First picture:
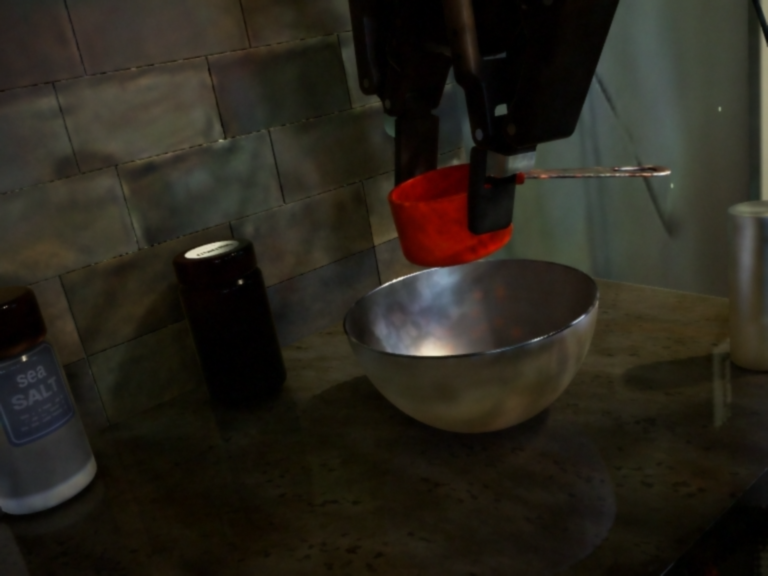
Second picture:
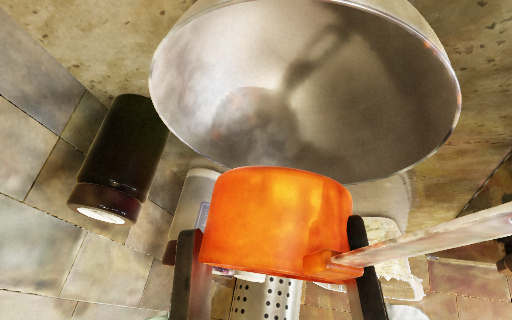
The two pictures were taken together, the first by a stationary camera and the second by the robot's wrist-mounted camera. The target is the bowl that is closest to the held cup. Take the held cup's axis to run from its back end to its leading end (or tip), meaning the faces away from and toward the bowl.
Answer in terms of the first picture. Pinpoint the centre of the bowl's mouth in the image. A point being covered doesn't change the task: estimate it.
[467, 300]
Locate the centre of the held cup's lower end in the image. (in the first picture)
[458, 246]
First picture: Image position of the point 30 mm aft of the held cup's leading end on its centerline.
[444, 186]
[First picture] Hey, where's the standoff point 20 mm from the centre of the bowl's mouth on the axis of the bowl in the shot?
[461, 261]
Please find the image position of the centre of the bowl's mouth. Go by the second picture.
[291, 128]
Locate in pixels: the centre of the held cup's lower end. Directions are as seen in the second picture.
[282, 187]
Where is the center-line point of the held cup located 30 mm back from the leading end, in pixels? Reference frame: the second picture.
[273, 268]
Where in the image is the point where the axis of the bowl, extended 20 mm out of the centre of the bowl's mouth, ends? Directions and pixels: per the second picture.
[285, 169]
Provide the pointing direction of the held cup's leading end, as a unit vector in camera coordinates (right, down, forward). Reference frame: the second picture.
[0.14, -0.92, 0.36]
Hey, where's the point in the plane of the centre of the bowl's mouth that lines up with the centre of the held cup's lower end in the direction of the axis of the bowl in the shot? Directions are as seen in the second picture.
[291, 128]
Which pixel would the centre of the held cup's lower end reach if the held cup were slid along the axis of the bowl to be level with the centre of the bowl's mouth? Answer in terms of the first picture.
[466, 300]
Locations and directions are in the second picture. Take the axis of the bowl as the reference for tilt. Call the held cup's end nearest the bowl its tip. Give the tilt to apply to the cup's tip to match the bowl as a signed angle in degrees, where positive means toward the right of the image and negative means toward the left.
+1.6°
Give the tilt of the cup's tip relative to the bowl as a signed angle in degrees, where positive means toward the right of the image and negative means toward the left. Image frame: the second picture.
-1.6°
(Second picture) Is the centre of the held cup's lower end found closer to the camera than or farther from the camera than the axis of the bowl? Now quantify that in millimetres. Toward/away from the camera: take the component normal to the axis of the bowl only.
0 mm
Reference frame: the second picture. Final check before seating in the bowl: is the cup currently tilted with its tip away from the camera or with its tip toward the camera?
It is tilted with its tip 6.0° toward the camera.
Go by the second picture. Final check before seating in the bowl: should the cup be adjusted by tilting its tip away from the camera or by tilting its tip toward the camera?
It should be adjusted by tilting its tip 6.0° away from the camera.
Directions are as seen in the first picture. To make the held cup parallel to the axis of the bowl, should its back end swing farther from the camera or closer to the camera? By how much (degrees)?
Farther, 4.3°
